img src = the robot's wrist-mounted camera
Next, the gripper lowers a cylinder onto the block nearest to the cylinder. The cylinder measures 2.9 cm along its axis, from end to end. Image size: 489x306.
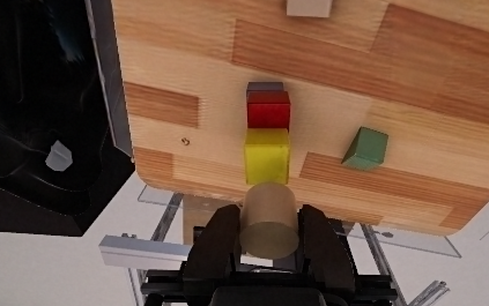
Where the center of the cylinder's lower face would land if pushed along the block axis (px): (269, 172)
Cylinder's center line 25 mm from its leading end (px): (269, 235)
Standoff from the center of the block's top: 32.2 mm
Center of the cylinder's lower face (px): (269, 202)
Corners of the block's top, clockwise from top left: (242, 146), (289, 145), (287, 185), (246, 185)
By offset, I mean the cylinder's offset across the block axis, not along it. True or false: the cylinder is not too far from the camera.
False
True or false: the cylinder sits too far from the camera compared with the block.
True
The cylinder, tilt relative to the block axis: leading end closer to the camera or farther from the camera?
Closer
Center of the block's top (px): (266, 167)
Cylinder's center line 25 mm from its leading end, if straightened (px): (269, 233)
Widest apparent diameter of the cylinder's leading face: 52 px
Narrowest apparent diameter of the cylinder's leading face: 39 px
